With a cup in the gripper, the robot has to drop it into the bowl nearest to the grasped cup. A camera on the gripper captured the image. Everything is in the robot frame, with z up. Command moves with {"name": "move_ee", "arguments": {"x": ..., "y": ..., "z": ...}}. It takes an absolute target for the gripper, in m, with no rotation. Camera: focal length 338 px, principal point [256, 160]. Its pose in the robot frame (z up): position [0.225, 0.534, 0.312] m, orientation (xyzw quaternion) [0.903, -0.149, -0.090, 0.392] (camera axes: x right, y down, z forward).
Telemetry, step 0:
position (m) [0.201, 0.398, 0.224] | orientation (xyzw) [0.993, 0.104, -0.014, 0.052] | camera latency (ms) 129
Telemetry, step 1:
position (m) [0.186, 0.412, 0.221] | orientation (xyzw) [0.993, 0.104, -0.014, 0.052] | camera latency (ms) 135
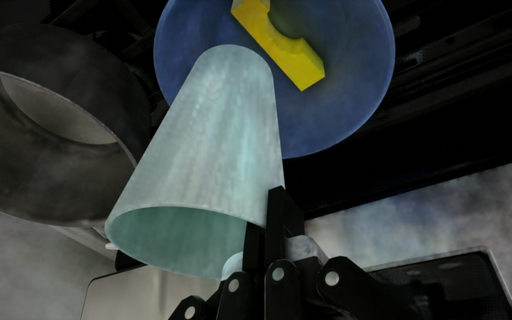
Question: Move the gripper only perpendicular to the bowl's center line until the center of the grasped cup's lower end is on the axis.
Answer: {"name": "move_ee", "arguments": {"x": 0.210, "y": 0.399, "z": 0.221}}
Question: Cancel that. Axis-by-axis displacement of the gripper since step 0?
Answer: [-0.015, 0.014, -0.003]
